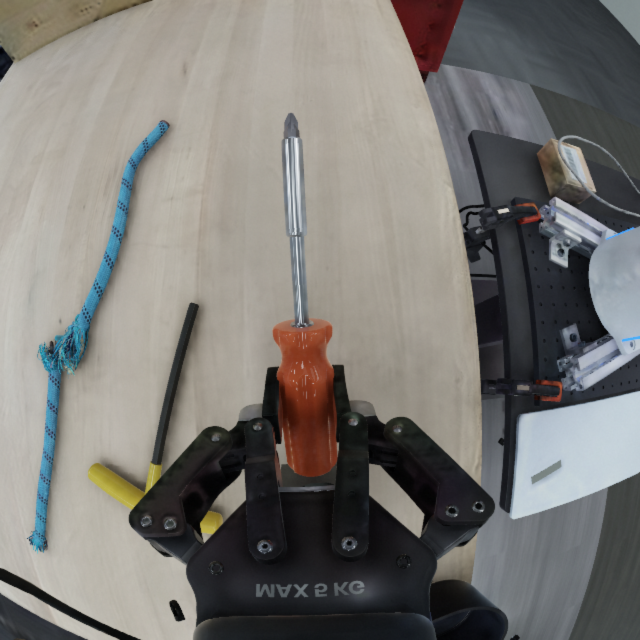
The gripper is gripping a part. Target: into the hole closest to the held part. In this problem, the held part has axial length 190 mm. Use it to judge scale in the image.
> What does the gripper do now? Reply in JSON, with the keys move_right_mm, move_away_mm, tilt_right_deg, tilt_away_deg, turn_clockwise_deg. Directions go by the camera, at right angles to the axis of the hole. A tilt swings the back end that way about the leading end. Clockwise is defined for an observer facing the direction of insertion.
{"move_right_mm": 1.4, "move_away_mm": -20.1, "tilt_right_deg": -1, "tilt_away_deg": 0, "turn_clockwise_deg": 0}
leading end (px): (312,464)
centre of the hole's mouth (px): (318,499)
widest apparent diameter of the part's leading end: 45 px
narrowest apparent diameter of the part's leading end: 27 px
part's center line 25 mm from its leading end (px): (309,429)
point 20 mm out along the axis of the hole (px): (316,474)
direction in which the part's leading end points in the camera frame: [0.05, 0.97, 0.24]
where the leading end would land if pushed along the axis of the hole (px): (314,477)
